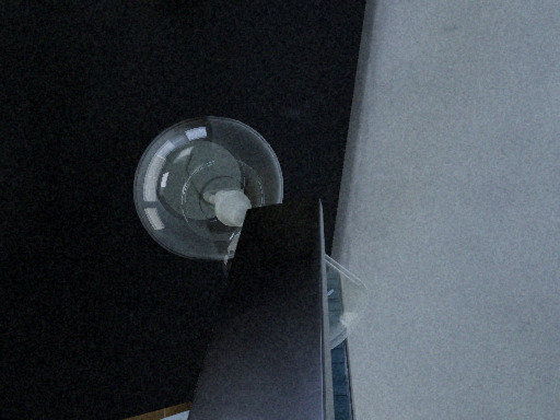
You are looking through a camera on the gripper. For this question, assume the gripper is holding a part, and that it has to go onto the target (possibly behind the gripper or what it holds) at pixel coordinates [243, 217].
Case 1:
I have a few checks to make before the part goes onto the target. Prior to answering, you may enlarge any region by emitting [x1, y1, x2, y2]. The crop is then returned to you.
[180, 190, 320, 330]
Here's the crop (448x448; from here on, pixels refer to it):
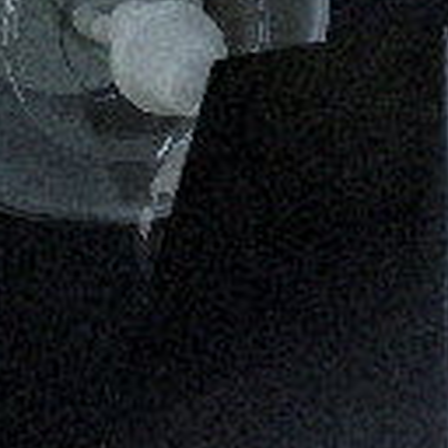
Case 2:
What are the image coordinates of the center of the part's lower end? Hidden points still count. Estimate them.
(266, 186)
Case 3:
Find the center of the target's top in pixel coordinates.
(202, 87)
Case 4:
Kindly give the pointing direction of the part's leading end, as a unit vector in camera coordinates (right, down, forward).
[-0.57, -0.40, 0.71]
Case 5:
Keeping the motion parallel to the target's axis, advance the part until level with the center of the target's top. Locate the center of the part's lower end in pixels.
(199, 118)
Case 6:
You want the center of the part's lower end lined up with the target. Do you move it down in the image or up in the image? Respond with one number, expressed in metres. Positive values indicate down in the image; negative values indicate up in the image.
-0.005
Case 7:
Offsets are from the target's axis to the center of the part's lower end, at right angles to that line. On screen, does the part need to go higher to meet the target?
Yes
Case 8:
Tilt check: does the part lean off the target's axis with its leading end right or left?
left
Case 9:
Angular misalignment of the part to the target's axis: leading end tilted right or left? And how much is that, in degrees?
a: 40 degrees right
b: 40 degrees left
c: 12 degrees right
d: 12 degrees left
d
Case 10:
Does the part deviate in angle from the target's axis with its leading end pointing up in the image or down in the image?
up
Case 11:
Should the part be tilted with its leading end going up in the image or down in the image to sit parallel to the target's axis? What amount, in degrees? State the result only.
down, 11 degrees
